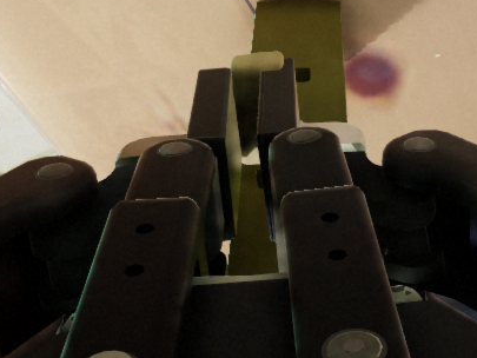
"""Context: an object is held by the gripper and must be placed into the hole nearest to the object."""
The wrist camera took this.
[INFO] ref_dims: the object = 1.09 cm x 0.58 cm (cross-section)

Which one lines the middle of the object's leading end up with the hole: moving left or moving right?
Right
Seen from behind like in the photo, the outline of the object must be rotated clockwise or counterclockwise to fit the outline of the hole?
counterclockwise
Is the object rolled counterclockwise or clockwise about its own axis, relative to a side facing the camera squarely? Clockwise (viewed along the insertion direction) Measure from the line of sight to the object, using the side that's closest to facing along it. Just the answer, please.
Clockwise
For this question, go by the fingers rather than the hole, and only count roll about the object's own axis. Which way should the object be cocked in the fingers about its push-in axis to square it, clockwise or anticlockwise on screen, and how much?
anticlockwise, 8°
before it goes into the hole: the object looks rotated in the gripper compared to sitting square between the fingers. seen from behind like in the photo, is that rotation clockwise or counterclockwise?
clockwise
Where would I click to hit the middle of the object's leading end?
[263, 161]
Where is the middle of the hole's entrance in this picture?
[283, 179]
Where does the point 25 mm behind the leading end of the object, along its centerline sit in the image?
[256, 65]
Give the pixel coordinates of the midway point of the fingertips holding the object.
[251, 113]
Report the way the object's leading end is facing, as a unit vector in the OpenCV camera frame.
[-0.01, 0.81, 0.59]
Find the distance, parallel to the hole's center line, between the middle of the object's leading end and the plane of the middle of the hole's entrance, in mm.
5.3 mm
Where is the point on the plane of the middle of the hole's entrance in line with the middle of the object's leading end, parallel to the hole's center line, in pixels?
[264, 180]
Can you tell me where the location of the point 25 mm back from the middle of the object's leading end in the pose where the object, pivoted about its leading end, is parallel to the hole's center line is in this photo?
[257, 64]
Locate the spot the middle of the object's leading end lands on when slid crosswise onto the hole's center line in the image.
[282, 160]
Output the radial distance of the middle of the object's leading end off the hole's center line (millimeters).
4.1 mm
